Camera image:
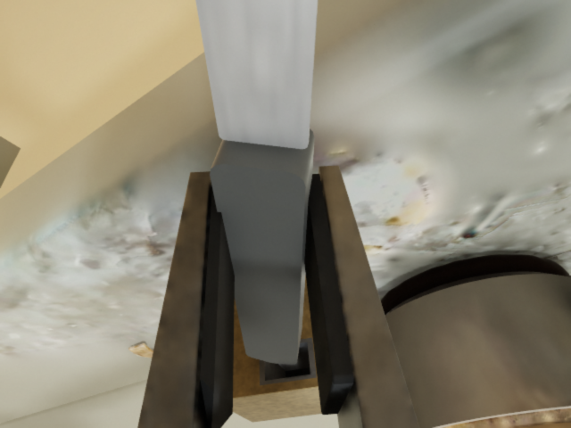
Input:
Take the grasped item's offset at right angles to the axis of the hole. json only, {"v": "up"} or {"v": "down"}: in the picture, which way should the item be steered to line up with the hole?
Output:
{"v": "up"}
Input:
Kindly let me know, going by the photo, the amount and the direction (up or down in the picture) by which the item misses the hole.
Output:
Down, 1 mm
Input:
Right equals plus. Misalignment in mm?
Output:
2 mm
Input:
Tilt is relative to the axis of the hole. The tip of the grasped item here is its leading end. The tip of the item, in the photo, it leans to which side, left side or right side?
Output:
left
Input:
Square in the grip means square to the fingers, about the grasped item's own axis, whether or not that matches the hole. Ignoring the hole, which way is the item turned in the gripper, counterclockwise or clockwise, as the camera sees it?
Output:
It's turned clockwise in the gripper.
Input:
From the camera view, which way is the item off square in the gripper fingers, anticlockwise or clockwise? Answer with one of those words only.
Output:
clockwise
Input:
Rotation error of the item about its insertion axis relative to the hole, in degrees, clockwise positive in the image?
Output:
+13
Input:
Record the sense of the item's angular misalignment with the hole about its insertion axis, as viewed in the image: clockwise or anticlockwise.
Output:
clockwise
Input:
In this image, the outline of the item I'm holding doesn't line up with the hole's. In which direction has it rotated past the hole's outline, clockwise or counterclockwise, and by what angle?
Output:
Clockwise, 13°.
